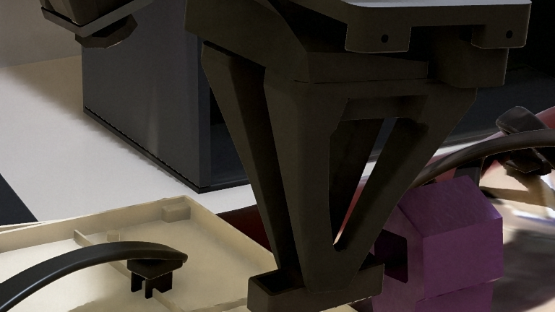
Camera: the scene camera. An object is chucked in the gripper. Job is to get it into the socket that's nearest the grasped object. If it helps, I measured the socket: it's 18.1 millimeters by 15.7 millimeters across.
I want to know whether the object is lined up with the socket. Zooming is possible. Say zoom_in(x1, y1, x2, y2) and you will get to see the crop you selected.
zoom_in(210, 42, 480, 312)
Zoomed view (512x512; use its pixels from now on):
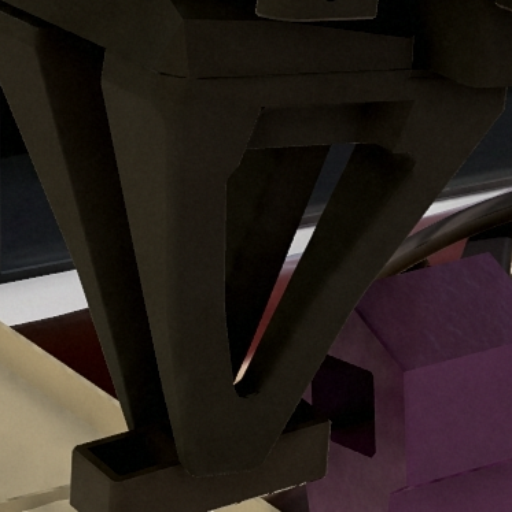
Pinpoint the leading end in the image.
(308, 432)
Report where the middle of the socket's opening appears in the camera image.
(342, 403)
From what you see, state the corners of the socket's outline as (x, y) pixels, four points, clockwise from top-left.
(310, 347), (373, 372), (375, 460), (312, 433)
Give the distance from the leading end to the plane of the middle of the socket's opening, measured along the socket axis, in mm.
9 mm
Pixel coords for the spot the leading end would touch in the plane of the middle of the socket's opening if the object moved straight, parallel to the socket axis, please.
(351, 420)
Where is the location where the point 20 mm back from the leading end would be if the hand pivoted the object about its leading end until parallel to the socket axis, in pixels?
(211, 458)
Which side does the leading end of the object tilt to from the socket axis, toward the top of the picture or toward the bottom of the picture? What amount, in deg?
up, 1°
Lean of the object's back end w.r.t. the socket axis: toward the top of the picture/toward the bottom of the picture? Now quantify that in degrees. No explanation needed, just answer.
down, 1°
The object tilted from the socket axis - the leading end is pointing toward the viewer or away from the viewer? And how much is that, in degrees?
toward, 1°
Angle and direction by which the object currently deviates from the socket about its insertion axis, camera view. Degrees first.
12° clockwise
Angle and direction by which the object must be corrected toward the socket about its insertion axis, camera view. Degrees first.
12° counterclockwise
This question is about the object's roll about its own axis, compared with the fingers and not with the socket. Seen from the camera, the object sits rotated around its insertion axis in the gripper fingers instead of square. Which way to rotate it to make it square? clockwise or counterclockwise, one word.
counterclockwise
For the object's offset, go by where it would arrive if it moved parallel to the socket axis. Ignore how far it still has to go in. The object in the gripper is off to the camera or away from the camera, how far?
To the camera, 1 mm.
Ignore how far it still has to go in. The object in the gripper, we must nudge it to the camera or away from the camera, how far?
Away from the camera, 1 mm.
